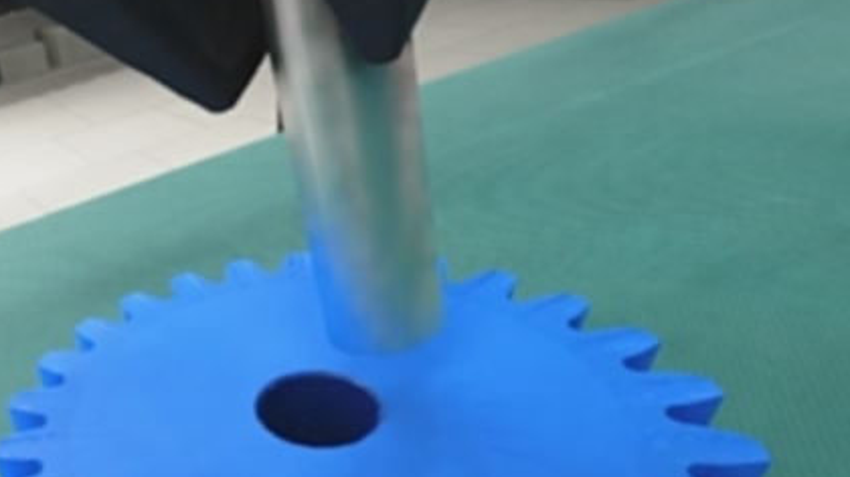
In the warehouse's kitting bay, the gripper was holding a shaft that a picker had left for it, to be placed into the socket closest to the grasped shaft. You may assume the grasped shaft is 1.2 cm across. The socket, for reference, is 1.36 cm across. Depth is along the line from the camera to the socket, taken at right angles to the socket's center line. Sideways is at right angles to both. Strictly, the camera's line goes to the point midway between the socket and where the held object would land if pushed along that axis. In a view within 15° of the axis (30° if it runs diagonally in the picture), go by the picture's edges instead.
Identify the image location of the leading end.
(385, 331)
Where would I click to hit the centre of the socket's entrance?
(317, 406)
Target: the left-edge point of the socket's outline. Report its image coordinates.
(259, 401)
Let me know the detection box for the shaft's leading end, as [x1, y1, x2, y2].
[329, 306, 446, 358]
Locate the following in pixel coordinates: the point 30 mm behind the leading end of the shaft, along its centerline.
(338, 46)
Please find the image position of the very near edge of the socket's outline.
(312, 444)
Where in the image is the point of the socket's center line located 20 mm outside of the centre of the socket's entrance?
(326, 254)
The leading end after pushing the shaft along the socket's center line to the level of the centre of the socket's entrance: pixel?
(377, 389)
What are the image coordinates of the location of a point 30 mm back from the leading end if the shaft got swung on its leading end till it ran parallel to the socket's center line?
(423, 32)
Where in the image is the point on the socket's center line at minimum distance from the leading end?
(321, 348)
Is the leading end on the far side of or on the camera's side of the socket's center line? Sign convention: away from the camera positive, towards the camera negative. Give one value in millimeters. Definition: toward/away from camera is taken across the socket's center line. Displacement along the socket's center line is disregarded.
+4.0
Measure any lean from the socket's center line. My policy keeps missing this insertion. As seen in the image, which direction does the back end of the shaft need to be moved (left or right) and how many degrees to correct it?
Right, 13 degrees
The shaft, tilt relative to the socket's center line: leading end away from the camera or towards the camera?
towards
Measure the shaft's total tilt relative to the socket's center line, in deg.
15 degrees
